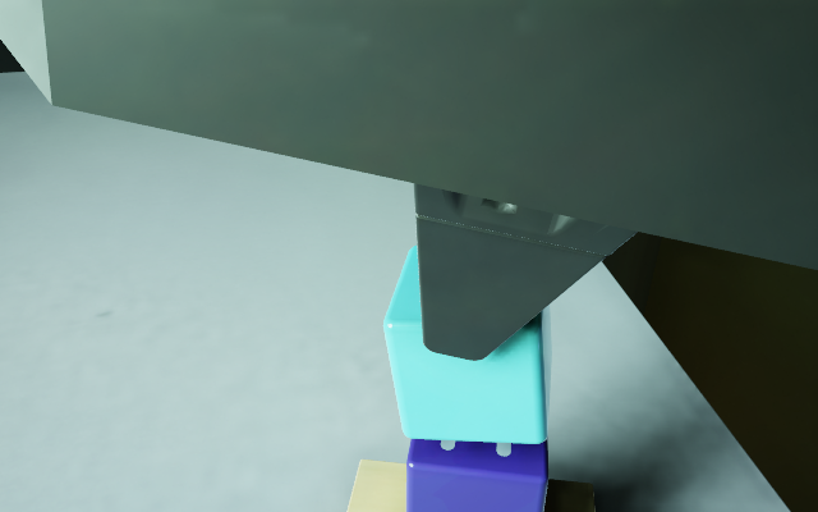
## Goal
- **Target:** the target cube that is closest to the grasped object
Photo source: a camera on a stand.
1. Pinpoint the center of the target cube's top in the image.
(480, 422)
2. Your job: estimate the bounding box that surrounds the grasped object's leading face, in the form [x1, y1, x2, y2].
[401, 350, 552, 448]
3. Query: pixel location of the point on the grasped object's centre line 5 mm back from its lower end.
(479, 376)
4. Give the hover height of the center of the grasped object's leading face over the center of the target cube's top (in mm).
7 mm
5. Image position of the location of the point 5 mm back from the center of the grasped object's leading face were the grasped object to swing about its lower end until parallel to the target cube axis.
(482, 376)
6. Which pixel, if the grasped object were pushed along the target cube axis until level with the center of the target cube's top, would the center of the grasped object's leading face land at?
(479, 420)
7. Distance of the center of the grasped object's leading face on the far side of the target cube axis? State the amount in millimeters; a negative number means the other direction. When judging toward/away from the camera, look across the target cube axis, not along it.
0
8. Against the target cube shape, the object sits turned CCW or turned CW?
CW
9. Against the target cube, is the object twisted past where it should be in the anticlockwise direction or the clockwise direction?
clockwise
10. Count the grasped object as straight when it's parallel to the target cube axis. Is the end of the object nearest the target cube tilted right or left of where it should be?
right
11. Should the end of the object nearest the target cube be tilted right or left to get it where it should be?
left
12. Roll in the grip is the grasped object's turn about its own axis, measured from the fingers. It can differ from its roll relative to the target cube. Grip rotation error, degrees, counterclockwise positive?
-3.4°
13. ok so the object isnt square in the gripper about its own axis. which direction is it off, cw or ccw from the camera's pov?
cw
